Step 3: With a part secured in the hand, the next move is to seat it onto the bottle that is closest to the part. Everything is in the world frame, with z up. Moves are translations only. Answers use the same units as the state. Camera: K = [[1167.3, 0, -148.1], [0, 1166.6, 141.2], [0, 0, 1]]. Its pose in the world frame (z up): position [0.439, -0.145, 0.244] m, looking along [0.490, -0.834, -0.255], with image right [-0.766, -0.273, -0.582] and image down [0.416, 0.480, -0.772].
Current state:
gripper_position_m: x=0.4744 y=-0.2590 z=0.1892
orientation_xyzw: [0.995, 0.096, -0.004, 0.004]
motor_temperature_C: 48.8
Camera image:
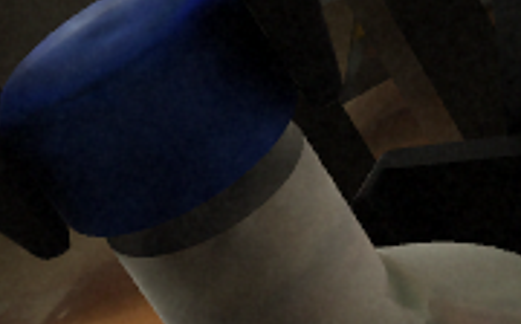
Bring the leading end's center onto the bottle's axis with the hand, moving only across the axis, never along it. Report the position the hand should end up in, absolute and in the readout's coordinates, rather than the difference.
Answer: x=0.4747 y=-0.2607 z=0.1892

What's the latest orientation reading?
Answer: [0.995, 0.096, -0.004, 0.004]
